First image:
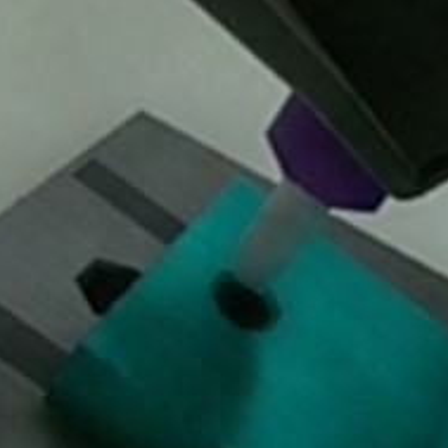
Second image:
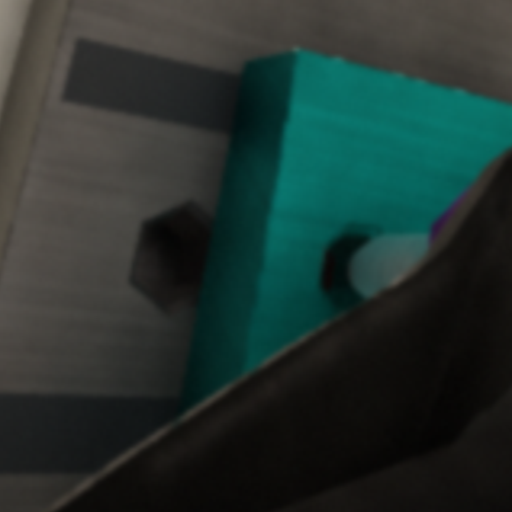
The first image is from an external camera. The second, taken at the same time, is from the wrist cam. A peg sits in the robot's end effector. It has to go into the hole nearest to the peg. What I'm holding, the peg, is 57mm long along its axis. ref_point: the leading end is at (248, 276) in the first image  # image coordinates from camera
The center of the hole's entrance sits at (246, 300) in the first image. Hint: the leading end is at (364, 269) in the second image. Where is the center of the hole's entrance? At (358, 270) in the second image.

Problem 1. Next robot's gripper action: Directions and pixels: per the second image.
Move the peg 0.002 m away from the camera. Then slide it straight in.
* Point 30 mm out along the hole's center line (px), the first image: (349, 160)
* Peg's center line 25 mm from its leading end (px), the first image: (332, 157)
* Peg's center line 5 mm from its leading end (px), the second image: (388, 269)
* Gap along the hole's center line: 0.004 m
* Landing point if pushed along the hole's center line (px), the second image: (346, 269)
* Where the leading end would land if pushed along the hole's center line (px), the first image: (236, 293)
